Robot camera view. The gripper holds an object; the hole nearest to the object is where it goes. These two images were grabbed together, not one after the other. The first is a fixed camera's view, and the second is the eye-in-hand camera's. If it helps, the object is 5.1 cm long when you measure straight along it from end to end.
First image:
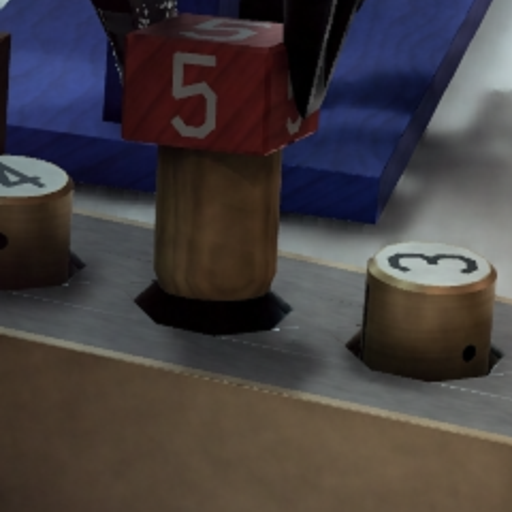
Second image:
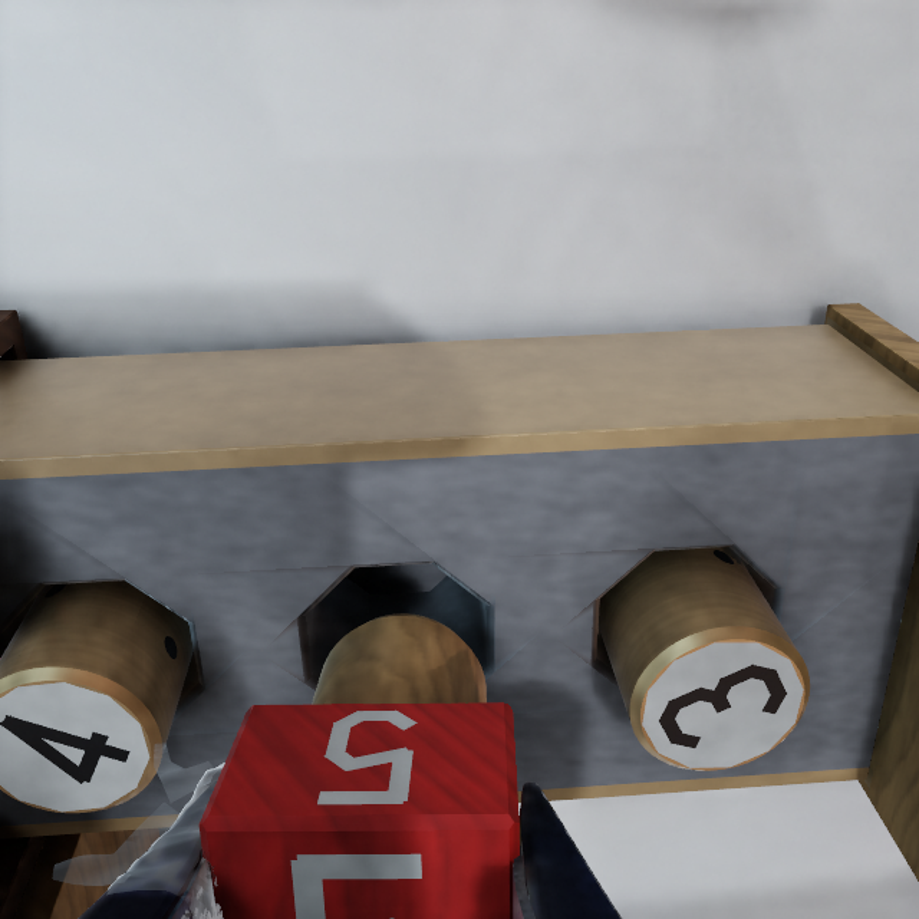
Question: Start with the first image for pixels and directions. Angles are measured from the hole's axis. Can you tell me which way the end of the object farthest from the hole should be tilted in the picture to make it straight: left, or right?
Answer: Right
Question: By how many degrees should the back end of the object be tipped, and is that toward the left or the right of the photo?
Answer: 1.7°, toward the right.
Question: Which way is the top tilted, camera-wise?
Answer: Away from the camera.
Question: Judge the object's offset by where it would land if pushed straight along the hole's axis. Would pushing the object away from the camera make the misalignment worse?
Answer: No
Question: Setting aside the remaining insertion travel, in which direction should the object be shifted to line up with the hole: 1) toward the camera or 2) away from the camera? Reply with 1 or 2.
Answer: 2
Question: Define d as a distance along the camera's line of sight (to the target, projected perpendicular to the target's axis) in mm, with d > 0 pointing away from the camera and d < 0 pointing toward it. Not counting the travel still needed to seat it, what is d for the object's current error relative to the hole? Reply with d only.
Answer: -2.6
